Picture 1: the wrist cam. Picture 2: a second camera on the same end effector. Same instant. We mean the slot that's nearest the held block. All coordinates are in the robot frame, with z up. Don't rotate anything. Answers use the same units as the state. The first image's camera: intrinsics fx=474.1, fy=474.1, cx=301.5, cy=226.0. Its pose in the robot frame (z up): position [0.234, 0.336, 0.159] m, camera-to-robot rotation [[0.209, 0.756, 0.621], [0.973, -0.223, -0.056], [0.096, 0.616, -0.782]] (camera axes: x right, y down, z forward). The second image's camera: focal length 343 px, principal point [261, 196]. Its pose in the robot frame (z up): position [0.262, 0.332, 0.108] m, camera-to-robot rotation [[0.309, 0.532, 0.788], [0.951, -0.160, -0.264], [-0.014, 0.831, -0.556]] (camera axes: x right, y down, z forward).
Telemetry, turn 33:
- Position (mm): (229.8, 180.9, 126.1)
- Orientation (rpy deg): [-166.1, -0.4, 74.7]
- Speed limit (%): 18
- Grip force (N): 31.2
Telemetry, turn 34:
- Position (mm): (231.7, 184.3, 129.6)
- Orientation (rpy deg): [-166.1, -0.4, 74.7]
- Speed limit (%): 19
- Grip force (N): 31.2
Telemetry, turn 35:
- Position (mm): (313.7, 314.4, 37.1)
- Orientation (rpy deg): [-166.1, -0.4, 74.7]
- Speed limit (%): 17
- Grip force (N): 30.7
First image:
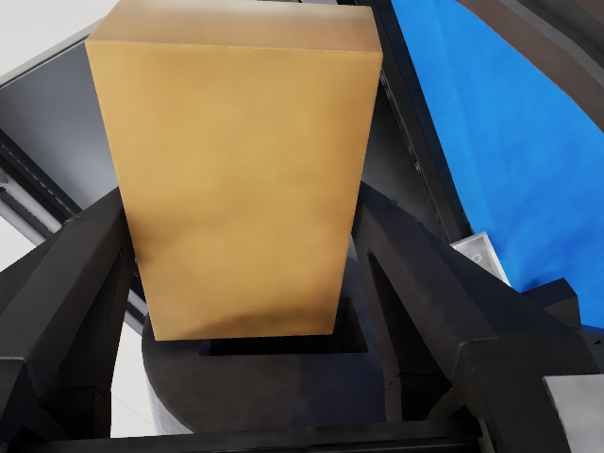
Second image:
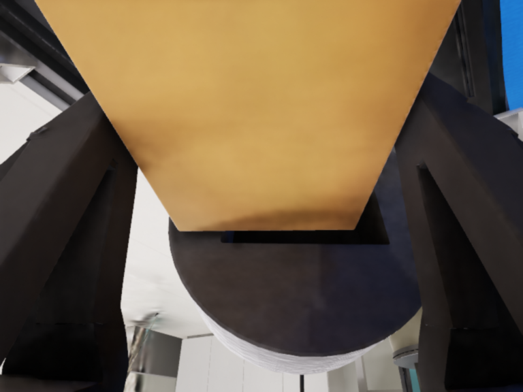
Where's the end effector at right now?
(313.7, 314.4, 37.1)

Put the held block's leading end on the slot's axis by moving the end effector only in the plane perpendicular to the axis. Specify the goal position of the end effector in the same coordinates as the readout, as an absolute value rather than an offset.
(318.3, 328.6, 37.0)

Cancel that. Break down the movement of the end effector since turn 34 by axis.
(82.0, 130.1, -92.5)
